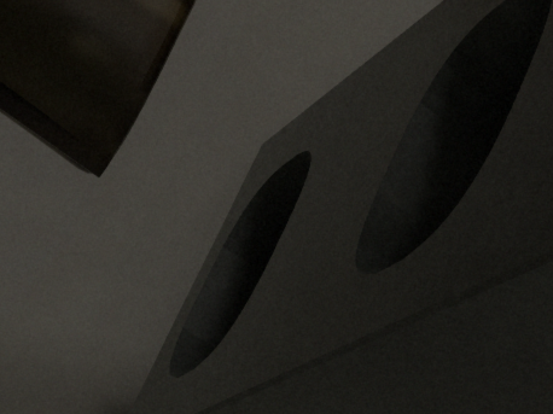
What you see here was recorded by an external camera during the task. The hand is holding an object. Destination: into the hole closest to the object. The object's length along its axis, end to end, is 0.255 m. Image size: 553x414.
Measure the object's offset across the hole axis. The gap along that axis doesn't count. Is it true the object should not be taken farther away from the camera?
No
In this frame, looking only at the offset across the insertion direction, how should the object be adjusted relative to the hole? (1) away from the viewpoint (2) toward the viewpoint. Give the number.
1
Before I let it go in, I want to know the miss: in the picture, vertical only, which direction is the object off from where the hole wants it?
Up
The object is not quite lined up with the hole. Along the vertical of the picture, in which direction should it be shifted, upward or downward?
Downward
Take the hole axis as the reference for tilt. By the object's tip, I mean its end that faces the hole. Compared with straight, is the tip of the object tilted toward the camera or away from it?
The tip is tilted 4° toward the camera.
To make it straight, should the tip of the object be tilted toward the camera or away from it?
The tip should be tilted 4° away from the camera.
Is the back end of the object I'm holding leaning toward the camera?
No.
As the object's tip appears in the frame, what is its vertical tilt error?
Tip tilted up
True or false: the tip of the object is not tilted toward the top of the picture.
False
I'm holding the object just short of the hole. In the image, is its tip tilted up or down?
Up
